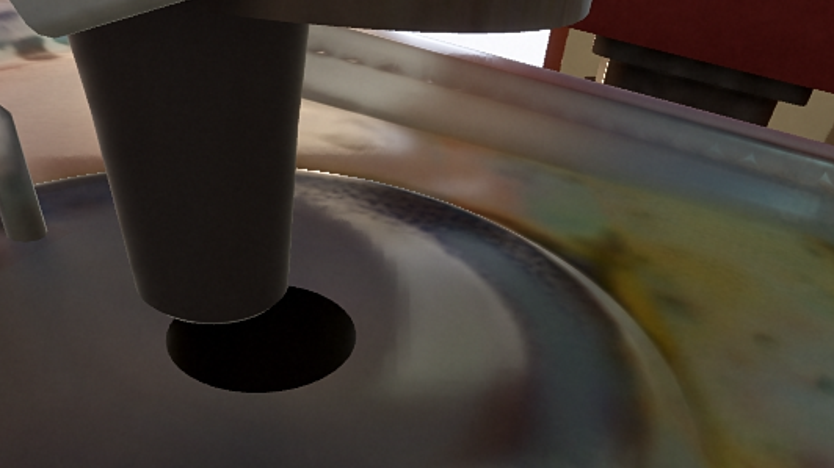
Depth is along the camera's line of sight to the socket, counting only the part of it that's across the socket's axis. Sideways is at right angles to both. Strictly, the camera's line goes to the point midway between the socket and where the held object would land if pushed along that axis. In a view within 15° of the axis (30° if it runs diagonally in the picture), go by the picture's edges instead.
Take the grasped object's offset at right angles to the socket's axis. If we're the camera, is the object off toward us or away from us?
toward us
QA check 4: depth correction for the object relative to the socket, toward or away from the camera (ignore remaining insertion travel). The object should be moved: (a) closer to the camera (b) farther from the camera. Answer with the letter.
b
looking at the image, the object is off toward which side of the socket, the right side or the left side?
the left side
